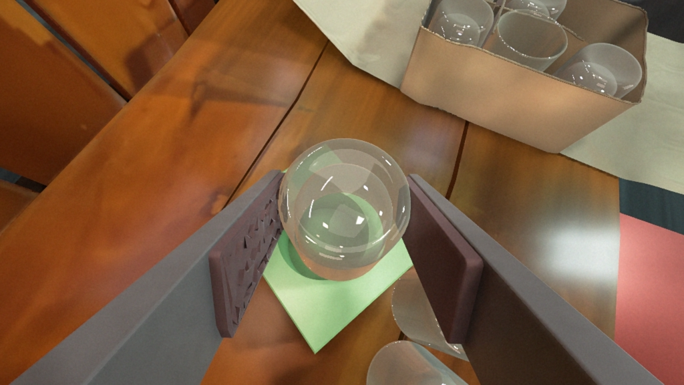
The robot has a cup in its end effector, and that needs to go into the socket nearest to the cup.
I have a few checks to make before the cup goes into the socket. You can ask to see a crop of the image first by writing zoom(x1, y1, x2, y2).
zoom(250, 120, 470, 340)
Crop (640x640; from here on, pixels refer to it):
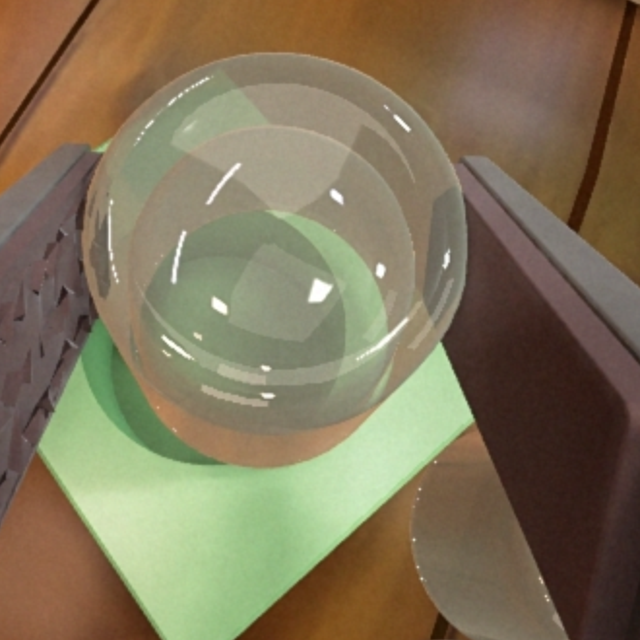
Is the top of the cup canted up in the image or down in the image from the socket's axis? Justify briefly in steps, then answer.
Lower end at (263, 328)
50 mm back along its center line: (272, 253)
If it were straight, that would be at (273, 242)
The difference has a component of 11.7 px down in the image
At about 7.65 px/mm, that's 11.7 / 7.65 = 1.5 mm
Its top leans asin(1.5 / 50) = 2° that way, so its lower end points up in the image
=> Down
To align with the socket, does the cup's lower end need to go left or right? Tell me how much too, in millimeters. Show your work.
Lower end at (263, 328), socket at (213, 324)
Gap along the axis ≈ 3.6 mm
Pushed straight in, it lands at (263, 332)
Its miss has a component of 49.8 px right
Scale that way ≈ 5.22 px/mm
Offset = 49.8 / 5.22 = 9.5 mm
=> Left, 9.5 mm
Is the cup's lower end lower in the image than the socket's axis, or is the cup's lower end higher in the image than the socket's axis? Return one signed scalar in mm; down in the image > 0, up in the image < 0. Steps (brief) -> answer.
Lower end at (263, 328), socket at (213, 324)
Gap along the axis ≈ 3.6 mm
Pushed straight in, it lands at (263, 332)
Its miss has a component of 7.5 px down in the image
Scale that way ≈ 5.17 px/mm
Offset = 7.5 / 5.17 = 1.5 mm
=> +1.5
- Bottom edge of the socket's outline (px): (209, 465)
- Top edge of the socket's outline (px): (216, 201)
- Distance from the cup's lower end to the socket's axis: 9.6 mm
